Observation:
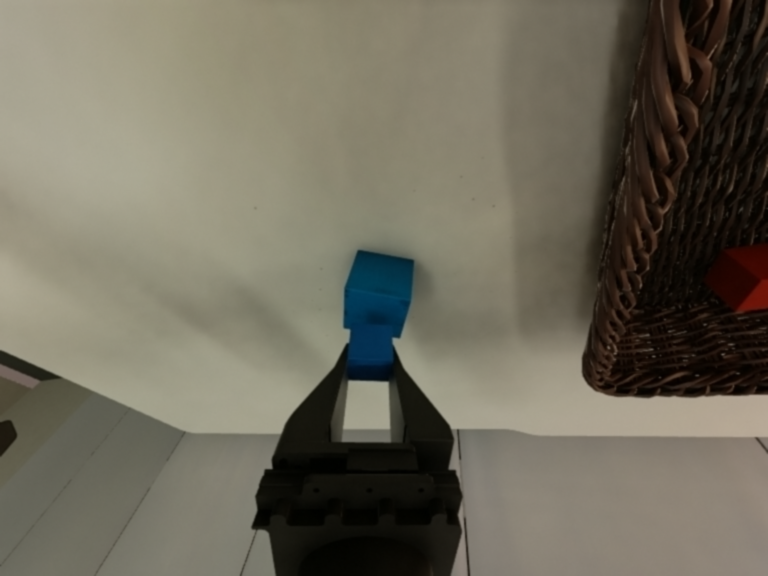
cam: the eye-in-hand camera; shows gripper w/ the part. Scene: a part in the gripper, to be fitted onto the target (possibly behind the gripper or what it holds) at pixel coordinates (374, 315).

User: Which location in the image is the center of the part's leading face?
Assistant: [370, 336]
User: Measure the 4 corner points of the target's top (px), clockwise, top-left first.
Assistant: [343, 287], [411, 300], [400, 339], [342, 329]
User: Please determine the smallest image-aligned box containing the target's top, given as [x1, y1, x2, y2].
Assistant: [342, 287, 411, 339]
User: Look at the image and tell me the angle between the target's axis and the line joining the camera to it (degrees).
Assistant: 50.5 degrees
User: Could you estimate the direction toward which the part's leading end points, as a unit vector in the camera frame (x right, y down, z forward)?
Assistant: [-0.01, -0.69, 0.72]
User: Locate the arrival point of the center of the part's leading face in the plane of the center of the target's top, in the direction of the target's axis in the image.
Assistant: [374, 317]
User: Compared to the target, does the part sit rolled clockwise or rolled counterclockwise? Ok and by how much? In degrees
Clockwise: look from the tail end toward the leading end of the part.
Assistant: Counterclockwise, 1.7 degrees
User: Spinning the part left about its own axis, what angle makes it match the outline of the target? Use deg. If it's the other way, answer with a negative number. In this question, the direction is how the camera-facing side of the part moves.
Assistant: -1.7
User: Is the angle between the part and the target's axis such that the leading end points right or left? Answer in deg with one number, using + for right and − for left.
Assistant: -8.0
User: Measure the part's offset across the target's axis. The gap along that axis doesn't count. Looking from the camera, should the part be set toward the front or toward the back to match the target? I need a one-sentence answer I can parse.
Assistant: It should be set toward the front.
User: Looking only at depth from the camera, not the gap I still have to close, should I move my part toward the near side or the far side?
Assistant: Toward the near side.
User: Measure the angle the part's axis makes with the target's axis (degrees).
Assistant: 8.0 degrees
